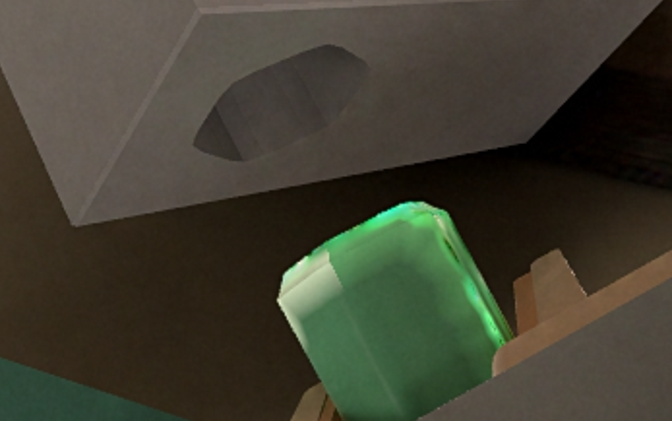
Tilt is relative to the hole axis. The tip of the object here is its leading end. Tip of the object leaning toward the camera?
Yes

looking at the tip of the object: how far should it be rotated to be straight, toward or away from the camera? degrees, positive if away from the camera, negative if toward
+11°

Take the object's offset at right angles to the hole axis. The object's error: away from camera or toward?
Away from the camera.

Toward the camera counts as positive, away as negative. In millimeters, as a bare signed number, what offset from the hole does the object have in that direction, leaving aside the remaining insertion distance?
-4.2

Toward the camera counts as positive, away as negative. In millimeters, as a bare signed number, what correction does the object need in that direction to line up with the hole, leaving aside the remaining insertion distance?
4.2
